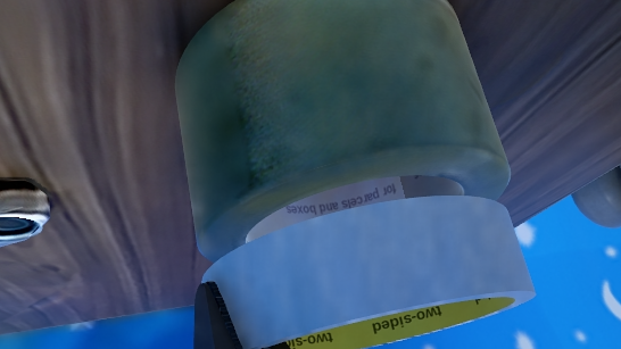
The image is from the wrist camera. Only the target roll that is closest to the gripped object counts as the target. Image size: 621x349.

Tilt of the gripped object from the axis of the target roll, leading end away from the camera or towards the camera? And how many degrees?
0°

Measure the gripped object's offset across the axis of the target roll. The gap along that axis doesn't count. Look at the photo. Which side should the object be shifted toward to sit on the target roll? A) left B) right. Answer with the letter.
B

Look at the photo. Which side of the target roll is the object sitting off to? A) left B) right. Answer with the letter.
A

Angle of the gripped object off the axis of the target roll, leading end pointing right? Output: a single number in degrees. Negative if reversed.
0

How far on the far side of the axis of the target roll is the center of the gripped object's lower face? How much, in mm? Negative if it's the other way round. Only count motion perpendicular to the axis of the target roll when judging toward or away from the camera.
-25.9

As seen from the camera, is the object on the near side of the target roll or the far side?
near

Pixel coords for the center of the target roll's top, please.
(355, 227)

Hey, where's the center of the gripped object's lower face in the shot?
(356, 260)

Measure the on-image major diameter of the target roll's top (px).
320 px

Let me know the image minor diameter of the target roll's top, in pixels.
101 px

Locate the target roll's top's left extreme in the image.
(208, 262)

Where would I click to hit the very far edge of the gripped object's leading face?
(363, 287)

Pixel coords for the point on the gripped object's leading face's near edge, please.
(342, 210)

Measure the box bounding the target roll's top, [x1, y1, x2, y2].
[198, 149, 510, 273]

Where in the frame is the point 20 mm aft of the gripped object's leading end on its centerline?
(370, 322)

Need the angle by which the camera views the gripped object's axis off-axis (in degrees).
76°

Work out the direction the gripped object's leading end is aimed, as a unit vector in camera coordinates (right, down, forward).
[-0.21, -0.94, 0.28]

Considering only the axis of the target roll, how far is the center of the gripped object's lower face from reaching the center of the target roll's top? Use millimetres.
18.9 mm

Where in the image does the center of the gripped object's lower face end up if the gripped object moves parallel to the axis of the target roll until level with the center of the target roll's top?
(343, 205)
